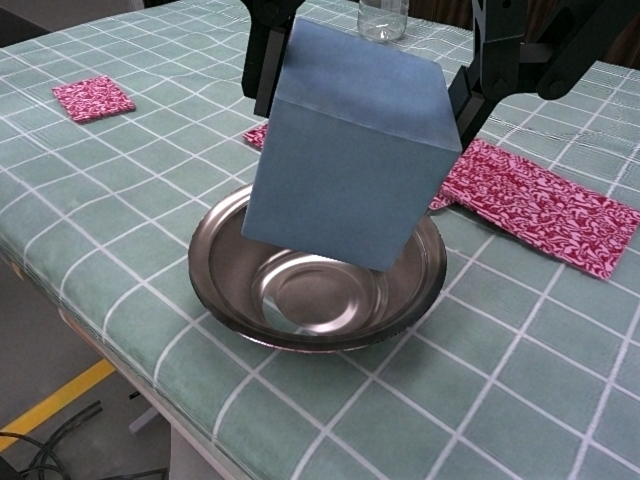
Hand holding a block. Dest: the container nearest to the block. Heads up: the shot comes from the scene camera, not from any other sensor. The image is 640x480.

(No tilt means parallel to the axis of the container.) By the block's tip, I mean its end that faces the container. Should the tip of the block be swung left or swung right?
It should be swung right.

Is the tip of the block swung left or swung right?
It's swung left.

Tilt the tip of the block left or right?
Right

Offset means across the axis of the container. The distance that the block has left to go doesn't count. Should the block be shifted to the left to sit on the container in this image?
Yes

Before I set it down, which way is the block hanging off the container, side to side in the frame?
Right

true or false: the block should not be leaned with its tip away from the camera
true

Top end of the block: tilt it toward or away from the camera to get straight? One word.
away

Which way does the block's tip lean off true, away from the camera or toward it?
Away
